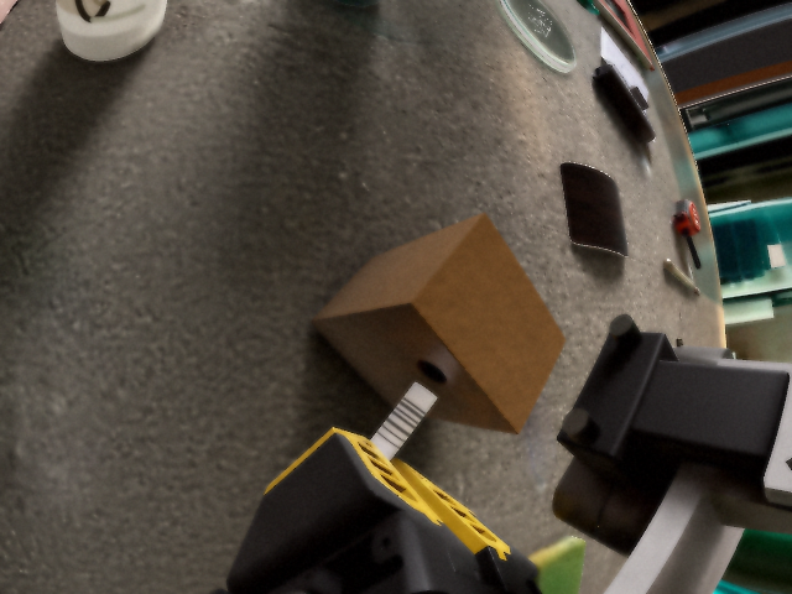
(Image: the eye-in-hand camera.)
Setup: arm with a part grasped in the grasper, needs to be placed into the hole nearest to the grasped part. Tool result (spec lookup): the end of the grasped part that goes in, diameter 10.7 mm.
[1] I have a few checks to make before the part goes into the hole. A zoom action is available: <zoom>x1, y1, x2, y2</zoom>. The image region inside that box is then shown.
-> <zoom>370, 330, 530, 490</zoom>
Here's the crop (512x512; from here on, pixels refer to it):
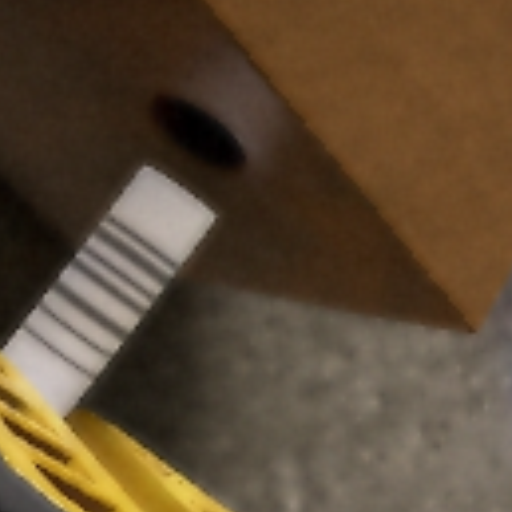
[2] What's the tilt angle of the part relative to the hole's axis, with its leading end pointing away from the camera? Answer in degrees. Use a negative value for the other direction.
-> -15
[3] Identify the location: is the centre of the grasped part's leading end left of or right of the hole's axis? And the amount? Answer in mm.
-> Right, 2.4 mm
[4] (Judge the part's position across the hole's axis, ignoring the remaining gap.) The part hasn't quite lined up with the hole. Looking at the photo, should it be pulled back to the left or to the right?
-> It should be pulled back to the left.
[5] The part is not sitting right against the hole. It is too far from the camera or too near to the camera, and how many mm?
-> Too far from the camera, by 4.7 mm.
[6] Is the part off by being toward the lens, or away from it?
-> Away from the lens, 4.7 mm.
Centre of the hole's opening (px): x=197, y=133
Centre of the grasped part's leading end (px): x=179, y=191
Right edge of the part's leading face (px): x=216, y=217
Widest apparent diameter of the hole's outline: 115 px
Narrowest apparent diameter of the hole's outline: 44 px
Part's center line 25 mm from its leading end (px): x=54, y=357
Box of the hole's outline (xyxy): [149, 94, 246, 170]
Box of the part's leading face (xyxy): [143, 164, 216, 217]
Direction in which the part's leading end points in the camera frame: [0.60, -0.76, 0.23]
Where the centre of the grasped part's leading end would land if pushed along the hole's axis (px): x=204, y=156
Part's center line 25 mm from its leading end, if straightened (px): x=58, y=357
